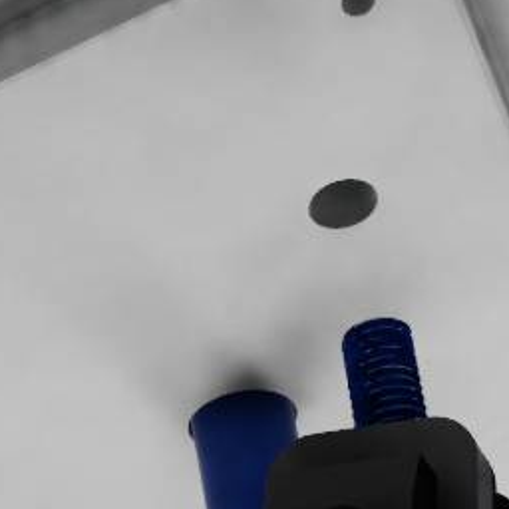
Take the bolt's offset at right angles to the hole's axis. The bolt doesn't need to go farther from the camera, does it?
Yes, it does.
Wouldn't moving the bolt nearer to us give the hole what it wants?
No
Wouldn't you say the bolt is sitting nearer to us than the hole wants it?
Yes
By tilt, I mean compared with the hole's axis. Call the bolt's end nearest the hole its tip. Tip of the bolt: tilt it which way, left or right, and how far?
4.0° to the left
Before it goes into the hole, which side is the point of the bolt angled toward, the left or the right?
It's angled toward the right.
